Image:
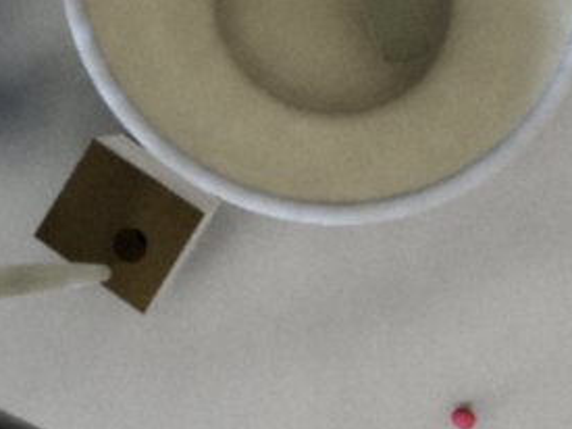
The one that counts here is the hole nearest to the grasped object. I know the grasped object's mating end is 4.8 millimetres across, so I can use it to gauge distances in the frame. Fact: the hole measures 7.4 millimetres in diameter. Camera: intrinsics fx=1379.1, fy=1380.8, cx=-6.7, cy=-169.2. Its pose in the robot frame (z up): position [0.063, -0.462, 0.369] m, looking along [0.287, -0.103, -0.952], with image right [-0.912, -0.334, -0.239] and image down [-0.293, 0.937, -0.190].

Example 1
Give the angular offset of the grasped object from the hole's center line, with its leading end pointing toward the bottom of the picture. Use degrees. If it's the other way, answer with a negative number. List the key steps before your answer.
Leading end at [103, 272]
50 mm back along its center line: [42, 277]
If it were straight, that would be at [58, 304]
The difference has a component of 25.9 px toward the top of the picture
At about 5.82 px/mm, that's 25.9 / 5.82 = 4.5 mm
Its back end leans asin(4.5 / 50) = 5° that way, so its leading end points toward the bottom of the picture
=> 5

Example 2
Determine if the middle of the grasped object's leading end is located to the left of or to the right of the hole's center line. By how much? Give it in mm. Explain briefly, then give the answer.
Leading end at [103, 272], hole at [130, 245]
Gap along the axis ≈ 3.3 mm
Pushed straight in, it lands at [106, 270]
Its miss has a component of 24.3 px to the left
Scale that way ≈ 4.6 px/mm
Offset = 24.3 / 4.6 = 5.3 mm
=> 5.3 mm left

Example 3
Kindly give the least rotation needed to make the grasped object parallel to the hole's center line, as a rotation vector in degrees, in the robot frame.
[-4, -5, 0]

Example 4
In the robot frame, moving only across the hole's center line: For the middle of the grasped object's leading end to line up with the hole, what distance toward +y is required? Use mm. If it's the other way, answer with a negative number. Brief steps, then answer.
Move to the right ≈ 5.3 mm, along [-0.94, -0.34, 0.00]
Move toward the bottom of the picture ≈ -5.4 mm, along [-0.34, 0.94, 0.00]
y: 5.3 × -0.34 + -5.4 × 0.94 = -6.9 mm
=> -6.9

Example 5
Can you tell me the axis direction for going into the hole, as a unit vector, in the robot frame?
[0.00, 0.00, -1.00]

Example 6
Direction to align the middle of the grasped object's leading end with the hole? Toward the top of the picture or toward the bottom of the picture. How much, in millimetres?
5.4 mm up

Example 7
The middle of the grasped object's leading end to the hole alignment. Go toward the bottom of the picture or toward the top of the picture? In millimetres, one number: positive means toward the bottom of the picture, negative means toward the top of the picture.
-5.4

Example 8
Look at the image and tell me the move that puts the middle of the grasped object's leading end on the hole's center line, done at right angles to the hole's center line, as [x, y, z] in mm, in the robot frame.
[-3.1, -6.9, 0.0]

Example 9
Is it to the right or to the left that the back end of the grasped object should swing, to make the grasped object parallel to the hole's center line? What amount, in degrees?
3° right

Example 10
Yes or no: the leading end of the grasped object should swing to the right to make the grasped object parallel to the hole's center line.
no
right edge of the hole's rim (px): [147, 245]
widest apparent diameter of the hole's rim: 36 px
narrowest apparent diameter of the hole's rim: 34 px
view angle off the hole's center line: 10°
